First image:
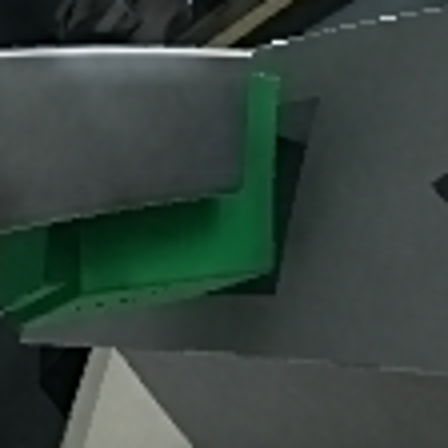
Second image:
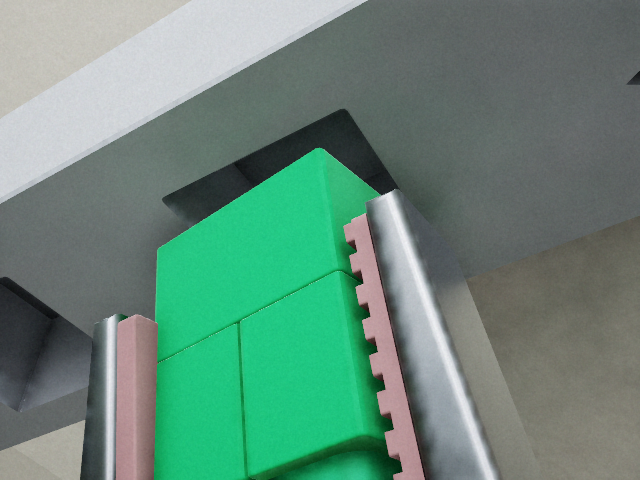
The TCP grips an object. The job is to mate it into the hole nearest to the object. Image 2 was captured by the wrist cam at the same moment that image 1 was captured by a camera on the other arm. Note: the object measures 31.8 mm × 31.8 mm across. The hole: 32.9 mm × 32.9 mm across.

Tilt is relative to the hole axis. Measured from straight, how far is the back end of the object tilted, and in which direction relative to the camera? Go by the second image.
9°, away from the camera
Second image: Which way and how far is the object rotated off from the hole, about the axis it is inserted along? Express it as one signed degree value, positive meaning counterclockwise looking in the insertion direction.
+8°
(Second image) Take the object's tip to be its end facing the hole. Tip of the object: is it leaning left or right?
Left.
